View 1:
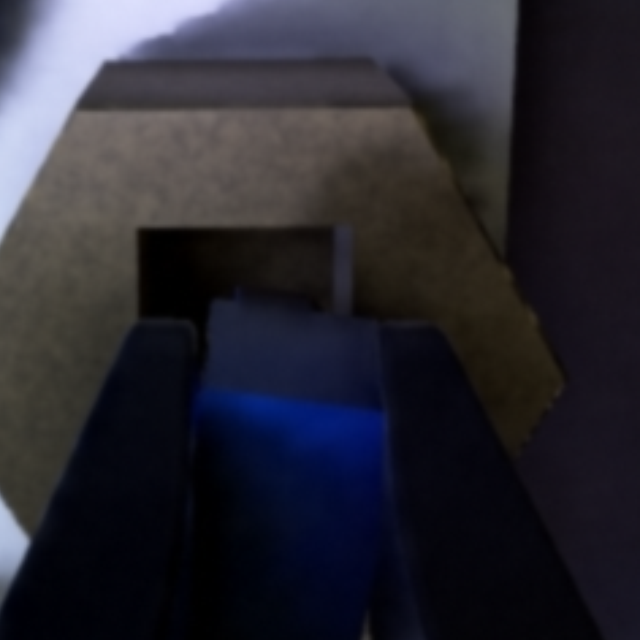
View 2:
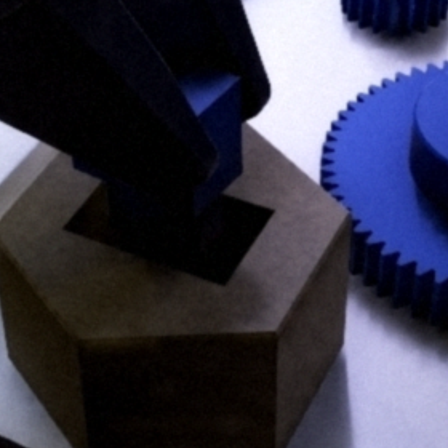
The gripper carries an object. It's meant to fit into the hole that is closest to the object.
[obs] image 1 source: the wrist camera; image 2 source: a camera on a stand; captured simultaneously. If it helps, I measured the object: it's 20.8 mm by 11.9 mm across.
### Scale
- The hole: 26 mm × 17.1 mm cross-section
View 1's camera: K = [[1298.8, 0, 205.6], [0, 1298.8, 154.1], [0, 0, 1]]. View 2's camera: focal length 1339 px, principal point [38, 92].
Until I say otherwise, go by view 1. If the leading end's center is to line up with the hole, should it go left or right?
left
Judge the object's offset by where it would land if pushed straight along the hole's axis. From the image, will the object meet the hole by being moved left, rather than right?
Yes
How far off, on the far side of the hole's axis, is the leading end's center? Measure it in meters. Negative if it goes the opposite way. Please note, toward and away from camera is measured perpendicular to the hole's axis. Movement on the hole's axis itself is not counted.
0.0002
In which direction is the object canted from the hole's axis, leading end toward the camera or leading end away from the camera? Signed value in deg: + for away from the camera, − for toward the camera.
-2
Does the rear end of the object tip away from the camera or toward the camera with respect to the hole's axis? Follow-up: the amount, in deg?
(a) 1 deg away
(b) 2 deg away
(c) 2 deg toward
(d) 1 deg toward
b
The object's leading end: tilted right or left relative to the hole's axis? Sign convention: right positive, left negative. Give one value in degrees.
2
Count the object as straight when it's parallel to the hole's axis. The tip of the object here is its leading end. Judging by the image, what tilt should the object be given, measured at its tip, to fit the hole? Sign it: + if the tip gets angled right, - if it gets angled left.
-2°
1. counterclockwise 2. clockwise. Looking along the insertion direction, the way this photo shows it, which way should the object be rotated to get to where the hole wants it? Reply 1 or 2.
1
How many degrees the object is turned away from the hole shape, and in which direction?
8° clockwise
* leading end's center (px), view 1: [272, 385]
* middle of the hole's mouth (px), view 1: [245, 382]
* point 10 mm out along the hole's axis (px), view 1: [248, 432]
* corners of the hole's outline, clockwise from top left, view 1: [136, 227], [352, 225], [349, 529], [143, 530]
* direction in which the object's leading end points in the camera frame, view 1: [0.04, -0.23, 0.97]
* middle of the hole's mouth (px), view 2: [168, 219]
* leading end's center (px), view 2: [160, 225]
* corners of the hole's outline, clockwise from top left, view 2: [118, 160], [275, 210], [224, 286], [61, 229]
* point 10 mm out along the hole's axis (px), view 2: [166, 167]
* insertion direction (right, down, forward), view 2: [0.09, 0.80, 0.60]
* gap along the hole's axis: 0.0007 m
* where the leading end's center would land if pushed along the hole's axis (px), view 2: [161, 229]
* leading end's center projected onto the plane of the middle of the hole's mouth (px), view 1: [272, 382]
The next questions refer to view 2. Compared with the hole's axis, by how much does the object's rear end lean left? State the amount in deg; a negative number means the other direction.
1
